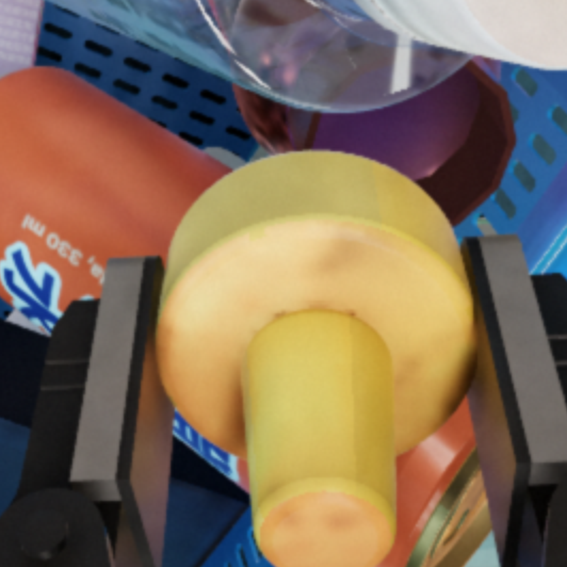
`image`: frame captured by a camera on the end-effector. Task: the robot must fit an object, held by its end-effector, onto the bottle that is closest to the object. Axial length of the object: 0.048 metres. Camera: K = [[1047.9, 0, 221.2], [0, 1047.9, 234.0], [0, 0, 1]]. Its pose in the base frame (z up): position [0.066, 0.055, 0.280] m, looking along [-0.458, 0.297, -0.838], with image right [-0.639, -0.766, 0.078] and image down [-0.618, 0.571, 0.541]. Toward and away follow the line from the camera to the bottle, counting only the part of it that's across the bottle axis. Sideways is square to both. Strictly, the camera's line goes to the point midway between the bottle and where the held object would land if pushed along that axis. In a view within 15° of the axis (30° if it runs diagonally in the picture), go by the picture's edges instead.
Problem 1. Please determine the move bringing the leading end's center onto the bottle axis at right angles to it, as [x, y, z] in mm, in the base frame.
[-9.5, -17.8, 0.0]
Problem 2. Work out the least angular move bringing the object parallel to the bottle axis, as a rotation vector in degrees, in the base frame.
[5, -5, 0]
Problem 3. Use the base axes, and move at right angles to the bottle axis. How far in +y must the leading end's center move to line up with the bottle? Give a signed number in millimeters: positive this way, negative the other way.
-18
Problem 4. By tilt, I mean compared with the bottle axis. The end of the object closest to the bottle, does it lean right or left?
It leans right.
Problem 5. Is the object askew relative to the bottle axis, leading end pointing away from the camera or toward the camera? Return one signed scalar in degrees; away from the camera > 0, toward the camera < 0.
+3
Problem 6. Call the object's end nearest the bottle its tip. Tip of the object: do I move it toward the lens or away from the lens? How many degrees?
Toward the lens, 3°
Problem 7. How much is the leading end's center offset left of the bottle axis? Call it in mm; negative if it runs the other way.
+20
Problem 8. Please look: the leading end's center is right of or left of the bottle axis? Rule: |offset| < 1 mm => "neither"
left
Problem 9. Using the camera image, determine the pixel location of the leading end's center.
(312, 274)
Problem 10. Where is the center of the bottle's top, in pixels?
(409, 151)
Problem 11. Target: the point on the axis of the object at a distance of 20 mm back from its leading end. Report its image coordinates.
(316, 365)
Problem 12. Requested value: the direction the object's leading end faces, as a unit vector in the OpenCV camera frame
[0.04, -0.53, 0.84]
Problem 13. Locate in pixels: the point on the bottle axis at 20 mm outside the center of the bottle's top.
(440, 216)
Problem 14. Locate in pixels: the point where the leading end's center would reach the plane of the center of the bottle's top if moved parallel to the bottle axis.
(286, 178)
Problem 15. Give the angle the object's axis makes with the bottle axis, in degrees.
7 deg
